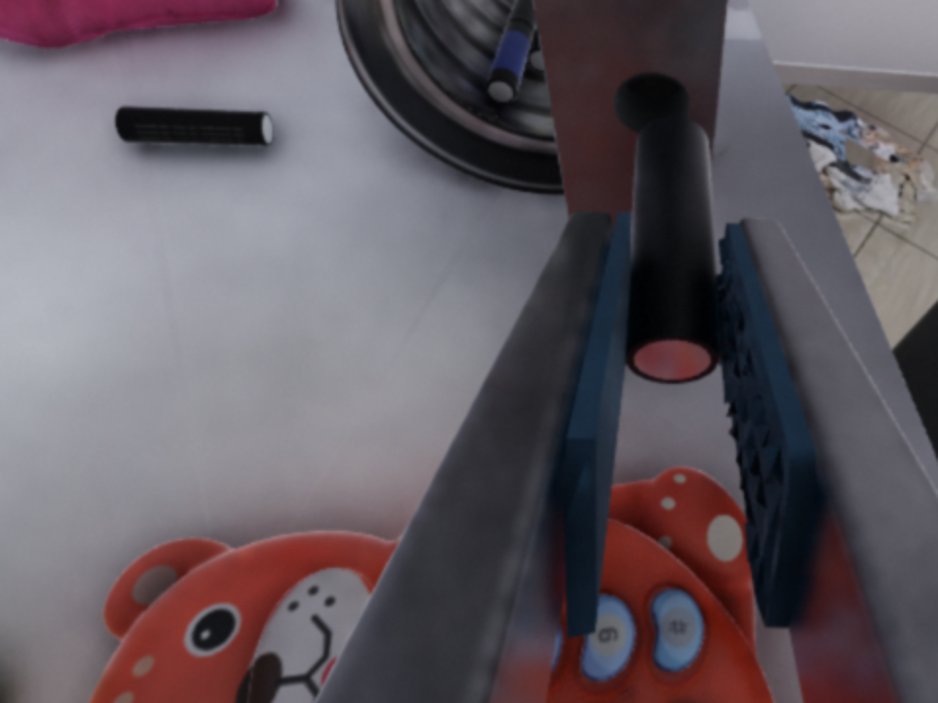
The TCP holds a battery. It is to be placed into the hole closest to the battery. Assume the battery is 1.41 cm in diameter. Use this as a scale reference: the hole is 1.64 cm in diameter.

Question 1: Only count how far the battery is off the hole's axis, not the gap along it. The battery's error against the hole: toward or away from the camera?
Toward
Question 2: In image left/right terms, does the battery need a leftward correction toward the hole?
Yes
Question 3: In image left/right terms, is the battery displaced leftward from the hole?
No
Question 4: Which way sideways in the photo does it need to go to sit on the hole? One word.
left
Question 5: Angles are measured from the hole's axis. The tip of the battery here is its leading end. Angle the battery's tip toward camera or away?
toward
